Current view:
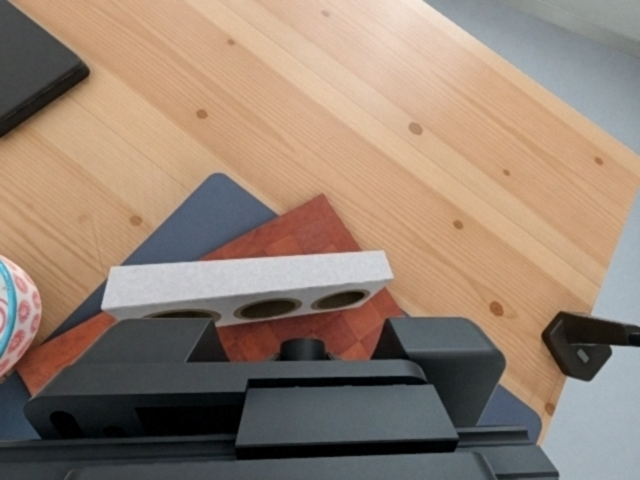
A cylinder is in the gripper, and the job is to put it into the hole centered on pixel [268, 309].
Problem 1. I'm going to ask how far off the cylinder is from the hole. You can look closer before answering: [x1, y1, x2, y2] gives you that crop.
[220, 270, 400, 450]
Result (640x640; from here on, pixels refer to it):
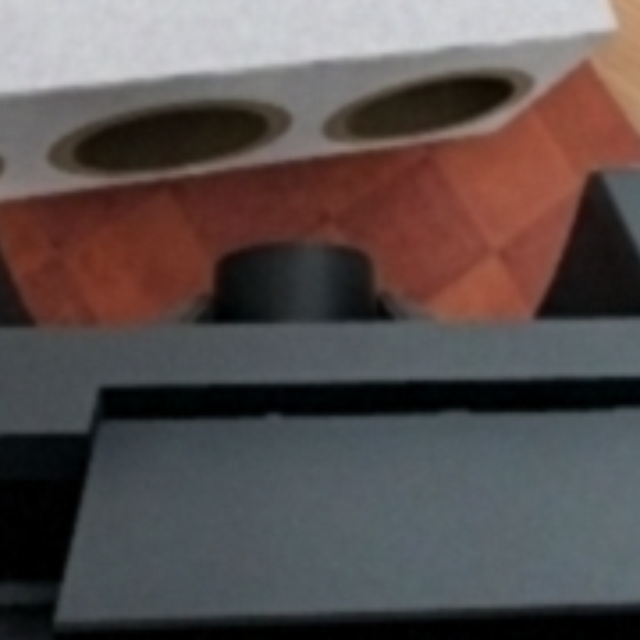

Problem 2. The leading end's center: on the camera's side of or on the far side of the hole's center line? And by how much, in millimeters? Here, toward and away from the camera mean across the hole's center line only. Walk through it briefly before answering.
Leading end at (295, 265), hole at (173, 141)
Gap along the axis ≈ 23.2 mm
Pushed straight in, it lands at (275, 136)
Its miss has a component of 12.6 px away from the camera
Scale that way ≈ 1.5 px/mm
Offset = 12.6 / 1.5 = 8.4 mm
Answer: Far side, 8.4 mm

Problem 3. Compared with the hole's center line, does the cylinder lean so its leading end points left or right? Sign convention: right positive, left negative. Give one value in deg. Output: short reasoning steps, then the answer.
Leading end at (295, 265)
10 mm back along its center line: (295, 327)
If it were straight, that would be at (305, 327)
The difference has a component of 10.6 px left
At about 5.92 px/mm, that's 10.6 / 5.92 = 1.8 mm
Its tail end leans asin(1.8 / 10) = 10° that way, so its leading end points right
Answer: 10

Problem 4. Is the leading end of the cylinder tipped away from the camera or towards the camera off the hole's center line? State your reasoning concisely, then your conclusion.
If it were straight, the cylinder would be seen about 83° from end-on
It's seen about 74° from end-on
Its tail end leans 83 - 74 = 9° towards the camera, so its leading end points away from the camera
Answer: Away

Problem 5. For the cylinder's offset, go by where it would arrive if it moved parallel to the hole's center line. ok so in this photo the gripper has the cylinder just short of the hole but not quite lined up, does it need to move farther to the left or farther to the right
farther to the left

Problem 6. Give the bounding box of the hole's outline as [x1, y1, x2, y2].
[71, 108, 269, 171]

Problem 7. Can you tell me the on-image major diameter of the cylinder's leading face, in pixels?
163 px

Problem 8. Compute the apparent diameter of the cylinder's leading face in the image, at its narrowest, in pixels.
48 px

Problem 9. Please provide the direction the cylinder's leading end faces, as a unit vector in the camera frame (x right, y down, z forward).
[-0.03, -0.78, 0.63]
